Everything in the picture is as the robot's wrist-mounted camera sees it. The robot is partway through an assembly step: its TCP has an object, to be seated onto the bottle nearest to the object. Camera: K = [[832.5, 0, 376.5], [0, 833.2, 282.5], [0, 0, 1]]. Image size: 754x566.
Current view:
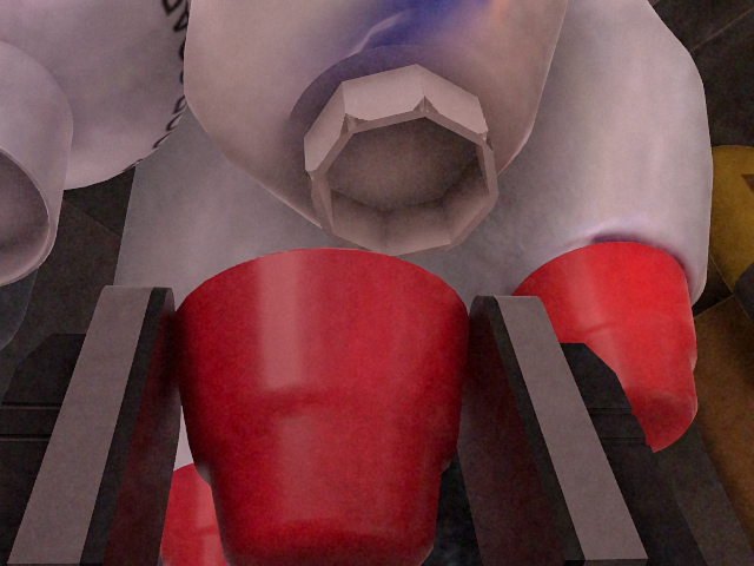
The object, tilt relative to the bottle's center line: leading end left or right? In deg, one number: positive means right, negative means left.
2

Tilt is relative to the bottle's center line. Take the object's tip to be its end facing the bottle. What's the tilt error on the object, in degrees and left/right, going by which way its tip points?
2° right

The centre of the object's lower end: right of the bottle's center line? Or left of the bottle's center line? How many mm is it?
left, 13 mm

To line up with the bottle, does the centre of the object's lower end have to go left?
no

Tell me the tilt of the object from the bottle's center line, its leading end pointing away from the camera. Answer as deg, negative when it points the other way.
-9

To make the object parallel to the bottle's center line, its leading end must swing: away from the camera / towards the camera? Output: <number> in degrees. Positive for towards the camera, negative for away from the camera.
-9

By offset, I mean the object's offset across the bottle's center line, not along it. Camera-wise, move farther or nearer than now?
Farther

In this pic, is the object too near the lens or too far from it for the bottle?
Too near
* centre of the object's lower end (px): (321, 334)
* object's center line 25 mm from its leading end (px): (329, 542)
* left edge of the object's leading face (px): (175, 347)
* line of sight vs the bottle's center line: 39 degrees
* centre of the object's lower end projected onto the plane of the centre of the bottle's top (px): (312, 187)
